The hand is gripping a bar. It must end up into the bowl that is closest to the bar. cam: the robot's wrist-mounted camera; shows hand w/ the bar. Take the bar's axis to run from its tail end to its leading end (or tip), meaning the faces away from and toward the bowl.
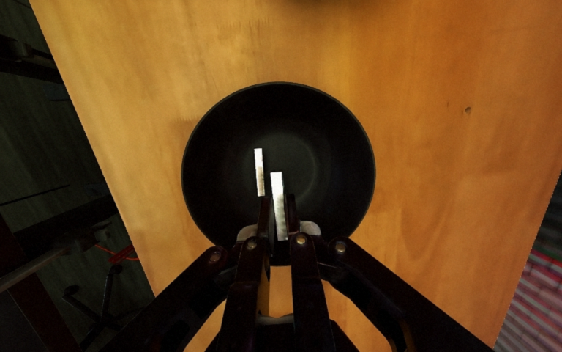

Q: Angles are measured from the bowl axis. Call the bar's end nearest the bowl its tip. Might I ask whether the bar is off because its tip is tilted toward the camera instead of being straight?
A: No
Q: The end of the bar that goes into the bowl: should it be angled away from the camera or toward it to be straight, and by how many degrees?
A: Toward the camera, 8°
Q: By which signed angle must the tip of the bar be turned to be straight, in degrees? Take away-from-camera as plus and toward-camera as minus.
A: -8°
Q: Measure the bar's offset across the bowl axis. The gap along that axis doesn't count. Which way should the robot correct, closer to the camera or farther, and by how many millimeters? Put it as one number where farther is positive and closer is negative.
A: -10 mm
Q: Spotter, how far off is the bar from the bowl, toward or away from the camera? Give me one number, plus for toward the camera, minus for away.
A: -10 mm
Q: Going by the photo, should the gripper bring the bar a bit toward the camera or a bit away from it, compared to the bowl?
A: A bit toward the camera, 10 mm.
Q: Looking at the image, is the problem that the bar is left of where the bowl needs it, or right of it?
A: It's left of it.
